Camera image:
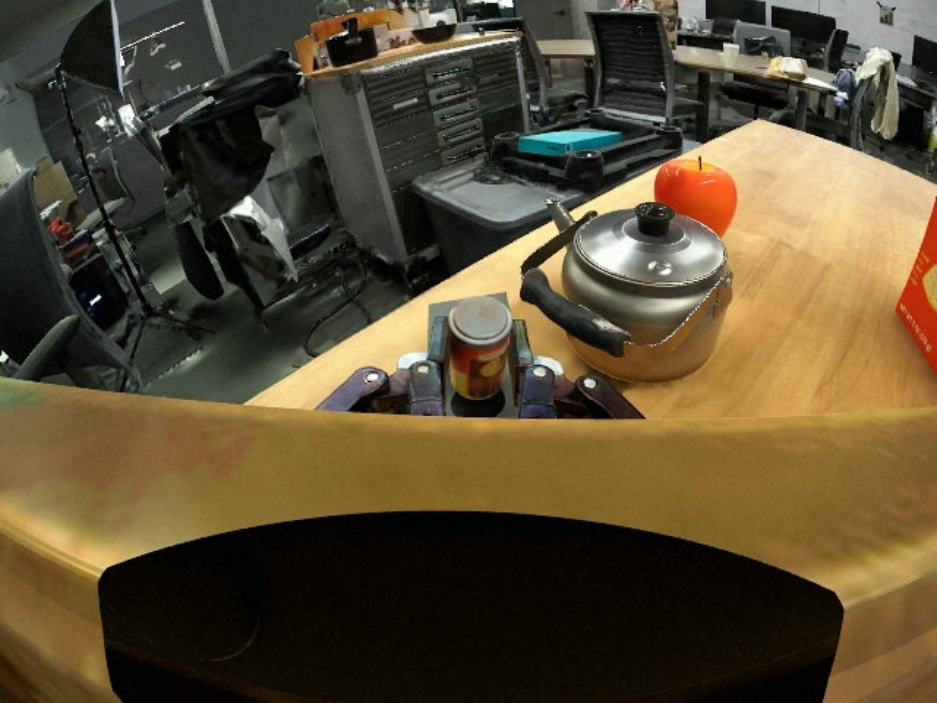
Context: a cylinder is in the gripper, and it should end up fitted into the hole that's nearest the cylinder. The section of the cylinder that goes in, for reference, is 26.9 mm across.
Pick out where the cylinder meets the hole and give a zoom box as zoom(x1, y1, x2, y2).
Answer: zoom(380, 250, 590, 460)
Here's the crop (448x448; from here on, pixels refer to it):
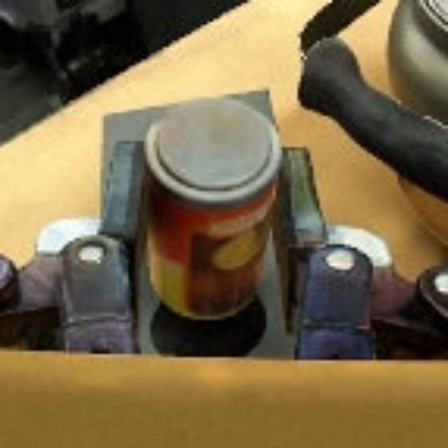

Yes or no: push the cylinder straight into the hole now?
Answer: No. Tilt the cylinder's tail end 7° to the left and 15° further from the camera, pivoting on its lower end. Move the cylinder 2.0 mm to the left and 12.9 mm nearer to the camera. Then guide it straight in.

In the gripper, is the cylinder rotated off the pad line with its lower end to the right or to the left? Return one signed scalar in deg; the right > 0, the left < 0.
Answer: 0

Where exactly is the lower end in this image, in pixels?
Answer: (206, 272)

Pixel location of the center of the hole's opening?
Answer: (208, 323)

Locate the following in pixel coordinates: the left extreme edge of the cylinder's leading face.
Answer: (150, 280)

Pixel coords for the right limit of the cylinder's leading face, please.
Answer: (260, 264)

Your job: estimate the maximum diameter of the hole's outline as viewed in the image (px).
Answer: 119

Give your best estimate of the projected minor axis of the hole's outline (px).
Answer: 87

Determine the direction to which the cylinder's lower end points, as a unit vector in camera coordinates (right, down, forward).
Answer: [-0.02, 0.56, 0.83]

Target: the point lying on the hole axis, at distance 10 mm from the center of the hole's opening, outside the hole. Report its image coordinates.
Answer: (201, 294)

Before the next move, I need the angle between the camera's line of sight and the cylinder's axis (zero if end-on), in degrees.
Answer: 31

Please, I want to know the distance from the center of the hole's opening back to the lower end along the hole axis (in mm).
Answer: 3.7

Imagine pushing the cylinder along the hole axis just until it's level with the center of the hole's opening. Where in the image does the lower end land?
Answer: (208, 283)
